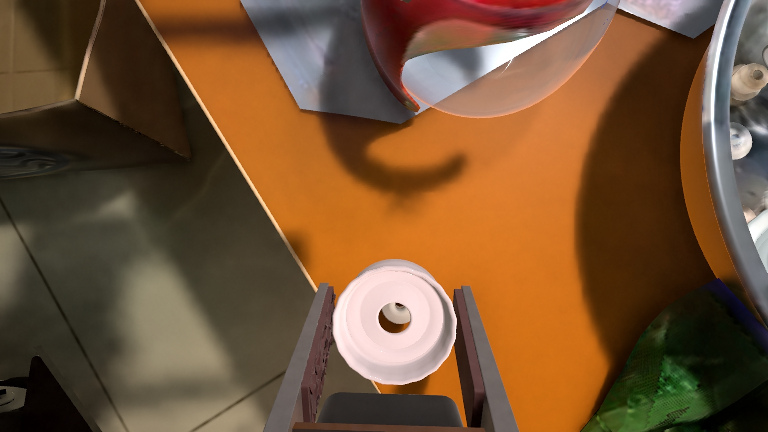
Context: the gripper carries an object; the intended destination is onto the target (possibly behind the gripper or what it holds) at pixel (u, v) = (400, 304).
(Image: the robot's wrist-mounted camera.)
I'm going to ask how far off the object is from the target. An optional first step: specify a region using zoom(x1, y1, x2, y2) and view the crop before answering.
zoom(310, 210, 480, 380)
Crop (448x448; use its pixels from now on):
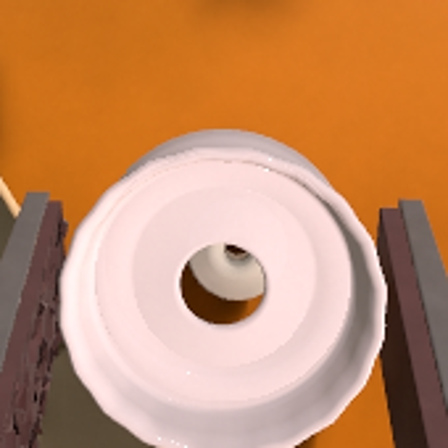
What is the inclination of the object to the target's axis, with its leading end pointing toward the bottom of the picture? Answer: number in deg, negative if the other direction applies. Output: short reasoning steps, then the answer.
Leading end at [223, 253]
20 mm back along its center line: [221, 300]
If it were straight, that would be at [221, 270]
The difference has a component of 30.5 px toward the bottom of the picture
At about 6.97 px/mm, that's 30.5 / 6.97 = 4.4 mm
Its back end leans asin(4.4 / 20) = 13° that way, so its leading end points toward the top of the picture
=> -13
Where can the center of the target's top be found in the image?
[237, 248]
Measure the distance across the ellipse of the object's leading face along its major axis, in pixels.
256 px
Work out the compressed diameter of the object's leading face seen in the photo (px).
244 px
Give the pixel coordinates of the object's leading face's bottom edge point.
[223, 374]
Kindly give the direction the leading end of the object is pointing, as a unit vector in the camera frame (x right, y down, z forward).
[0.04, -0.14, 0.99]
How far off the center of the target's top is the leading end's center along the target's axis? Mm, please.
Unclear from nearly end-on: probably 0 to 14 mm. A side view would help.
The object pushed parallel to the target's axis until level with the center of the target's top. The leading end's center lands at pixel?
[223, 249]
